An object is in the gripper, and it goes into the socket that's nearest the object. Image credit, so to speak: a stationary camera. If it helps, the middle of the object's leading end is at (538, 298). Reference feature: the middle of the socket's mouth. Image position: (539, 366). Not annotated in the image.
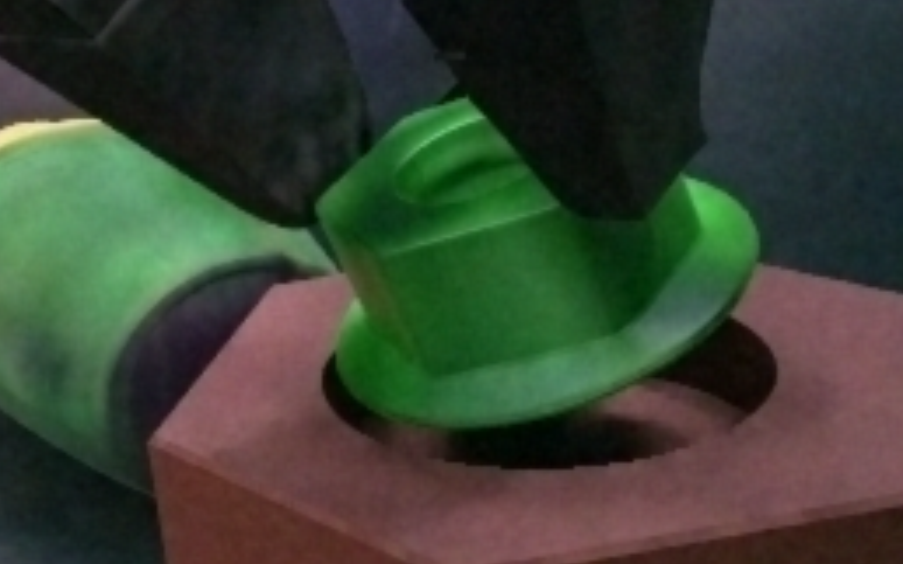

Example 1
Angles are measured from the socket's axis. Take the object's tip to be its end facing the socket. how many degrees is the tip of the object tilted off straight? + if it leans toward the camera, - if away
-8.3°

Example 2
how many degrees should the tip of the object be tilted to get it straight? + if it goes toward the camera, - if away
+8.3°
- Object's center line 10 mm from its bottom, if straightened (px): (526, 177)
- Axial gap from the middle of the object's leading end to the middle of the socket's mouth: 5.8 mm
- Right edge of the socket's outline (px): (774, 356)
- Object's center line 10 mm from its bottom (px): (490, 191)
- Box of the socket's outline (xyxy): [321, 284, 777, 468]
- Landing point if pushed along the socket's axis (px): (545, 367)

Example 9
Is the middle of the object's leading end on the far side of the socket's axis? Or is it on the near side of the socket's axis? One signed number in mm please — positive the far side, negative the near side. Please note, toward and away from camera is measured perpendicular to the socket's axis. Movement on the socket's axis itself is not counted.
-0.2

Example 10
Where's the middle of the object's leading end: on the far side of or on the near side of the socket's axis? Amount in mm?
0.2 mm to the near side
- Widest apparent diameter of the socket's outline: 456 px
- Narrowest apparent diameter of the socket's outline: 183 px
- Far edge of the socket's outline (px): (531, 285)
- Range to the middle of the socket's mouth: 14.4 cm
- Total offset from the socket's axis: 0.5 mm
